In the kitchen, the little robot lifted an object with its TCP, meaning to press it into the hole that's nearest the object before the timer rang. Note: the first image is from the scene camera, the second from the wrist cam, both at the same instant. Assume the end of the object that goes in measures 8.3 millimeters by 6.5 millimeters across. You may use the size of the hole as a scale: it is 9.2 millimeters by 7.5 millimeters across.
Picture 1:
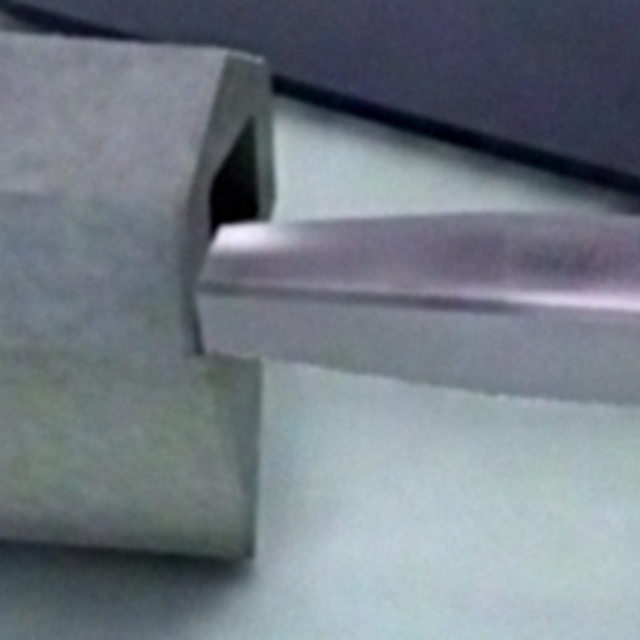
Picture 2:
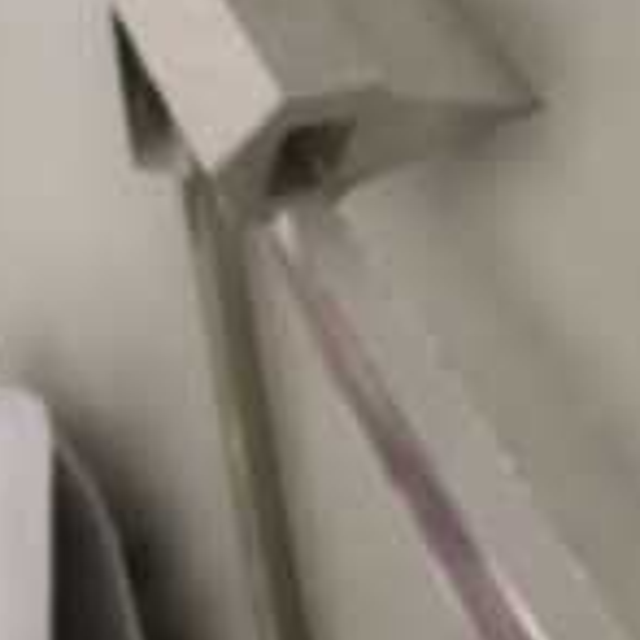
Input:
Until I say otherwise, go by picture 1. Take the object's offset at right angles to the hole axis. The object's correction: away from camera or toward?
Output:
Away from the camera.

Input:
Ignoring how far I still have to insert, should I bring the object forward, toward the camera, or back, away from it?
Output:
I should bring it back.

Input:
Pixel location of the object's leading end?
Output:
(212, 286)

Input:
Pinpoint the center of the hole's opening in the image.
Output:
(235, 201)

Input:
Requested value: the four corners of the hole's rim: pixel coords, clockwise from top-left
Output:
(254, 108), (259, 214), (215, 299), (208, 186)

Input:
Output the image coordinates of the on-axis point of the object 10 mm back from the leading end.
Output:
(394, 296)

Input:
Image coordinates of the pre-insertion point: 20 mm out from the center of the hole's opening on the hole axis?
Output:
(573, 227)

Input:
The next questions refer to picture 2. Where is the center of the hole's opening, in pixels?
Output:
(309, 158)

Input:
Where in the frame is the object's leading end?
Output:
(298, 221)

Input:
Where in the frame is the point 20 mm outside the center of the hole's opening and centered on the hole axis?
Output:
(422, 335)

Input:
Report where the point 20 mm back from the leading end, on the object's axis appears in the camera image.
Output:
(399, 396)

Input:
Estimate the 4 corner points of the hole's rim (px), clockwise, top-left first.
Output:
(286, 129), (360, 115), (331, 184), (260, 200)

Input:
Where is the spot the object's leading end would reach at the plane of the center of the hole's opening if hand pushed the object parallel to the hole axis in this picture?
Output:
(293, 213)

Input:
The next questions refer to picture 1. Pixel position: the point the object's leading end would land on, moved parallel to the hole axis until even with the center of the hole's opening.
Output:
(195, 285)

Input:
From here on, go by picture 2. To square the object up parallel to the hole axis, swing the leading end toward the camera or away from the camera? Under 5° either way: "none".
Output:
none
